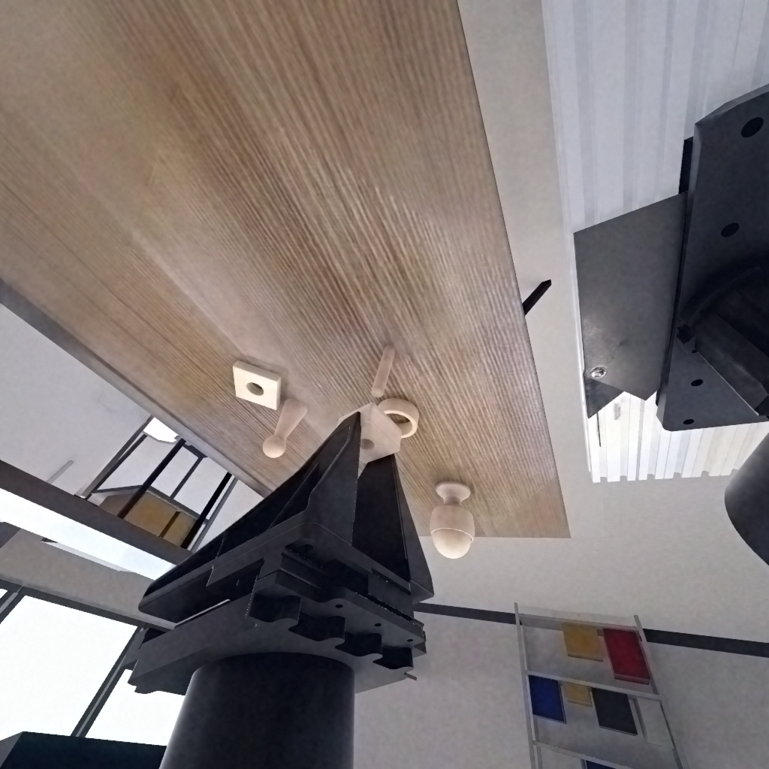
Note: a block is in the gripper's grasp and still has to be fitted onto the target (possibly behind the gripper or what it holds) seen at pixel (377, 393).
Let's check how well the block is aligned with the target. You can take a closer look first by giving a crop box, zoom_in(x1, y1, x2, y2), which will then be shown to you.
zoom_in(320, 360, 420, 460)
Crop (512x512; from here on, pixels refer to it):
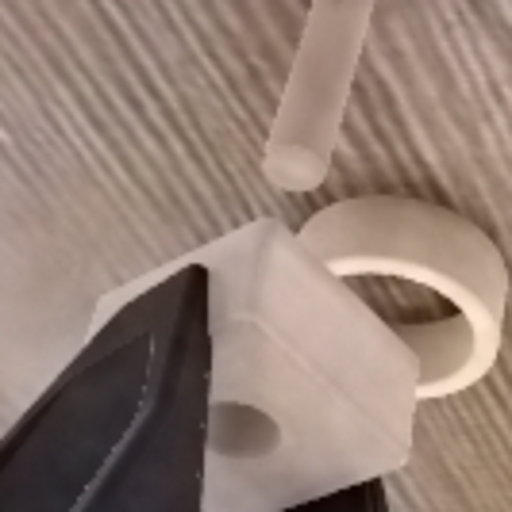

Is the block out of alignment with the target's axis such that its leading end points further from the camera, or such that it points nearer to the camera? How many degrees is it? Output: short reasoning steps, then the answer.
If it were straight, the block would be seen about 53° from end-on
It's seen about 50° from end-on
Its rear end leans 53 - 50 = 3° nearer to the camera, so its leading end points further from the camera
Answer: 3° further

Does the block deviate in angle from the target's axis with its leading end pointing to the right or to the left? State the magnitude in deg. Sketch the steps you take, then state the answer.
Leading end at [260, 330]
10 mm back along its center line: [246, 394]
If it were straight, that would be at [241, 395]
The difference has a component of 4.1 px to the right
At about 8.54 px/mm, that's 4.1 / 8.54 = 0.5 mm
Its rear end leans asin(0.5 / 10) = 3° that way, so its leading end points to the left
Answer: 3° left

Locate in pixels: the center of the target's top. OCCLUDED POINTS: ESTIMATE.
[292, 170]

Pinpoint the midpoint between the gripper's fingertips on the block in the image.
[252, 379]

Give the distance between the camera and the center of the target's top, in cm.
20.2 cm

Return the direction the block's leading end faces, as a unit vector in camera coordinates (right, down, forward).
[0.13, -0.65, 0.75]

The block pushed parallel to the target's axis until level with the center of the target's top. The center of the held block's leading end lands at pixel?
[302, 185]
